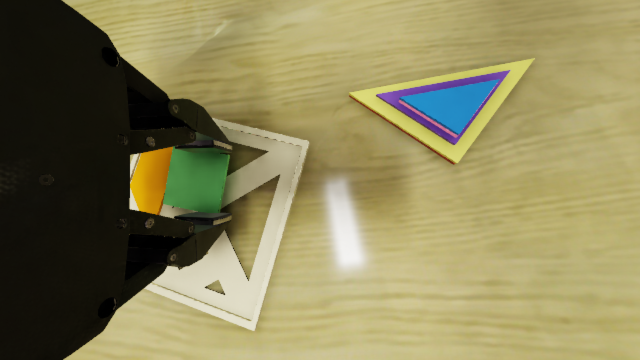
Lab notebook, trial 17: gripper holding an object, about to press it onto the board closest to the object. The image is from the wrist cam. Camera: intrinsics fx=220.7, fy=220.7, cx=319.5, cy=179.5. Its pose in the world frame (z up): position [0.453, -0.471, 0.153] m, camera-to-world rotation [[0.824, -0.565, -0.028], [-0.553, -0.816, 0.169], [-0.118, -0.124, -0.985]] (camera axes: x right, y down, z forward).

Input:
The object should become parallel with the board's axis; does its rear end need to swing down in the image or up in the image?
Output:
up
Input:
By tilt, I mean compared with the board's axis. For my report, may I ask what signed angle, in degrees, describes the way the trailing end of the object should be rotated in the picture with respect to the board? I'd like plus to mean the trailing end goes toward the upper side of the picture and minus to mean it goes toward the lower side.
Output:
+6°
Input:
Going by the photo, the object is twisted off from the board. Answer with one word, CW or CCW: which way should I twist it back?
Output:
CW
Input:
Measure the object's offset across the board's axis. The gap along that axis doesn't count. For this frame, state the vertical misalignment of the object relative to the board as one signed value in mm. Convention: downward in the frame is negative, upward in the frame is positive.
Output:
+19 mm
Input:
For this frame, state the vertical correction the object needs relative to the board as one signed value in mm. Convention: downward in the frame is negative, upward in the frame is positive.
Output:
-19 mm
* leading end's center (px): [197, 179]
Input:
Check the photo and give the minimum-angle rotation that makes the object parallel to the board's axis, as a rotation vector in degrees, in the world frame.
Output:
[-5, 3, 0]
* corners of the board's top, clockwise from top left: [155, 110], [303, 146], [252, 320], [101, 263]
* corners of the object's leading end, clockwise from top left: [175, 145], [230, 155], [219, 215], [165, 203]
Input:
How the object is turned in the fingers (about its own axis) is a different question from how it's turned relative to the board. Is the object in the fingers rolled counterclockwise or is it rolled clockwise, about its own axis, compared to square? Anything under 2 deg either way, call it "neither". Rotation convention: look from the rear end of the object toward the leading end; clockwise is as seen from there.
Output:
clockwise
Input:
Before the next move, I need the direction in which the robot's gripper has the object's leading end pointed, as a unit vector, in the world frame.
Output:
[0.06, 0.08, -0.99]
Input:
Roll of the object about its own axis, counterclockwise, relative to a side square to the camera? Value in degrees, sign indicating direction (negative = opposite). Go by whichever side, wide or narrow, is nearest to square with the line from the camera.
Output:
-8
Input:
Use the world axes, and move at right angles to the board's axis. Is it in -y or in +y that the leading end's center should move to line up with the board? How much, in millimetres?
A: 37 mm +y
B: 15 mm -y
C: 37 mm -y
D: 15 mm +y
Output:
B
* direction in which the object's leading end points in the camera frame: [0.12, 0.02, 0.99]
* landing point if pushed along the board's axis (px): [202, 180]
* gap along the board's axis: 6 mm
